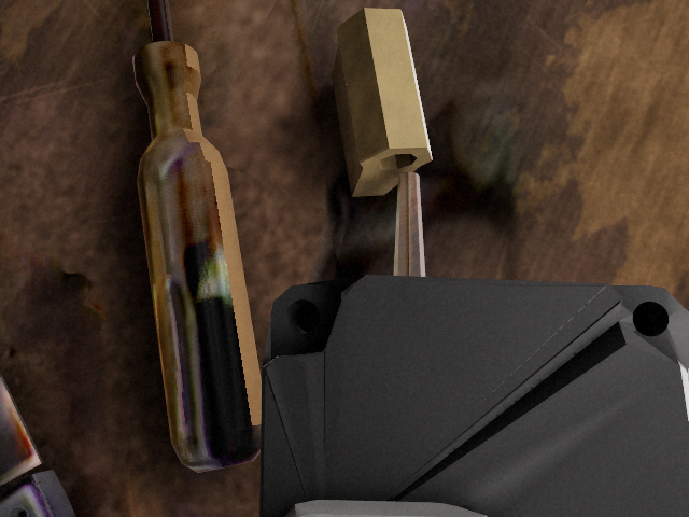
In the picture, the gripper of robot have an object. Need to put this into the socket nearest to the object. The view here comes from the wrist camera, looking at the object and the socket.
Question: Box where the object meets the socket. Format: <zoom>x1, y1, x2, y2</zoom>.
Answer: <zoom>320, 100, 470, 250</zoom>
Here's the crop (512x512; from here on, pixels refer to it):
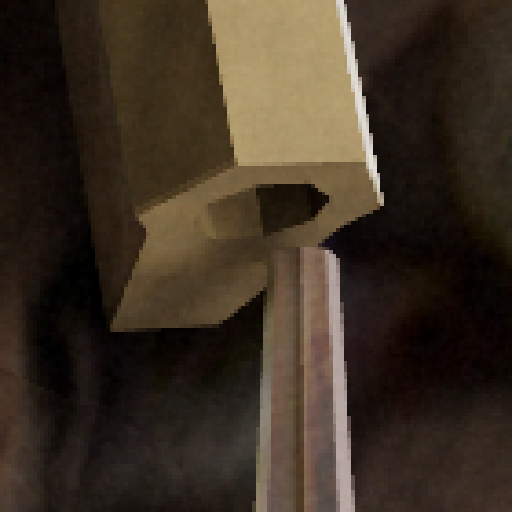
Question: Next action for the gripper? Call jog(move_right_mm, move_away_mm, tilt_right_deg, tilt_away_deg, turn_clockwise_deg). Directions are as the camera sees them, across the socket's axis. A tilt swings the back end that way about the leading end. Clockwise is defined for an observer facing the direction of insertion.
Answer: jog(-2.7, -3.7, 10, 0, 0)
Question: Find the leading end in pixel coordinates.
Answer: [302, 258]
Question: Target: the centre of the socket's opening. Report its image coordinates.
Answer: [261, 211]
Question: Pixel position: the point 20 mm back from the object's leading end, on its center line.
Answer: [303, 487]
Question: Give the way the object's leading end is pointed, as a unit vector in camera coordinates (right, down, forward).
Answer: [0.02, -0.98, 0.21]
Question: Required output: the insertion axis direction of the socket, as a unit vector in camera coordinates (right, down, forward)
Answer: [-0.15, -0.96, 0.23]
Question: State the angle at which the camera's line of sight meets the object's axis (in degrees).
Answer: 70°
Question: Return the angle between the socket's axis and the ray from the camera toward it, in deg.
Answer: 69°
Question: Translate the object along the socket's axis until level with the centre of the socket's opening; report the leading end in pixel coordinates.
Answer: [295, 220]
